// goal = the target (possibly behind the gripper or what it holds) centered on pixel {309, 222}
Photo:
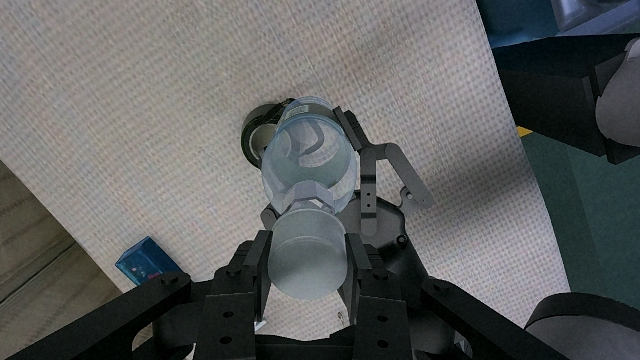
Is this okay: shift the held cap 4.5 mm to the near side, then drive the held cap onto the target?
Not yet. Tilt the held cap's back end 5° to the near side, pivoting on its leading end. Then make that move, and push it straight on.
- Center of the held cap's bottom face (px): (308, 238)
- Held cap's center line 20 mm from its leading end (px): (307, 268)
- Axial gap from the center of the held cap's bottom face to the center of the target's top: 7.2 mm
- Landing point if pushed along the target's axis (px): (308, 230)
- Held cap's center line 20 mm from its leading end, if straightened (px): (308, 265)
